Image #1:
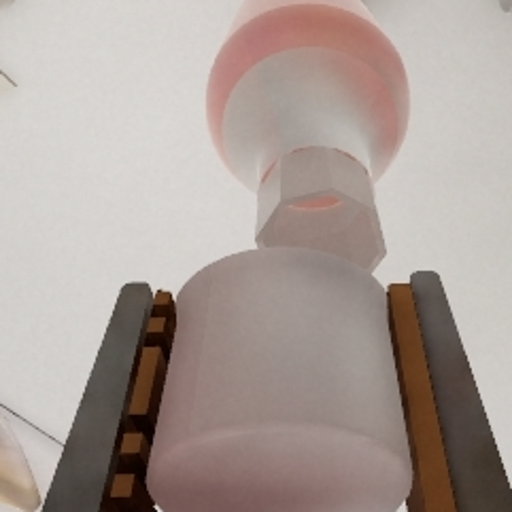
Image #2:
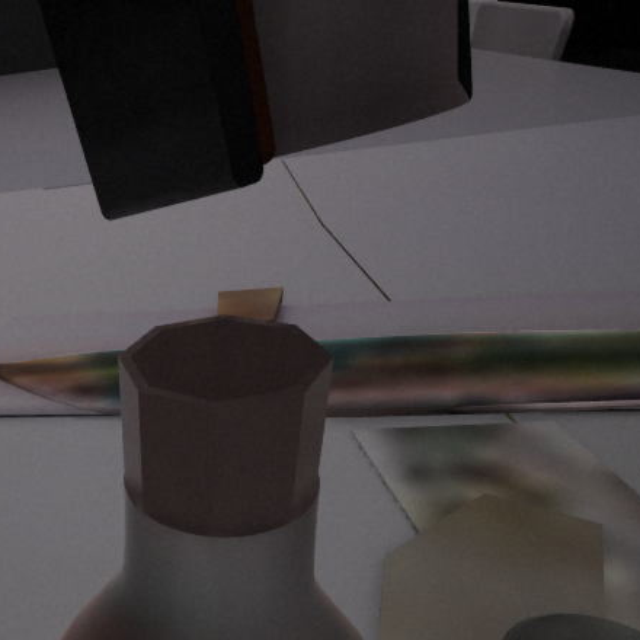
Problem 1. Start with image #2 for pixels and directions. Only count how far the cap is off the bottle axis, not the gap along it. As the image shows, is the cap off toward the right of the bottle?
Yes
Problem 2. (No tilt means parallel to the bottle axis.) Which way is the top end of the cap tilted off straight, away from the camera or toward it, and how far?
Away from the camera, 8 degrees
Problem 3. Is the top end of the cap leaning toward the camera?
No
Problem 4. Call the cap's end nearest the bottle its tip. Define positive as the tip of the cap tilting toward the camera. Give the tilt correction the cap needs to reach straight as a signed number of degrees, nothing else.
-8
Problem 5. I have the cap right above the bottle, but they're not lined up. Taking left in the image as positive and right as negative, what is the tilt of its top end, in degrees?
9°
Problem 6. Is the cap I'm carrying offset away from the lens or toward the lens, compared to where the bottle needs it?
It's offset away from the lens.
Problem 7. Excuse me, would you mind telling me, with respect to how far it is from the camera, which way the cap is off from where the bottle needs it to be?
Too far from the camera
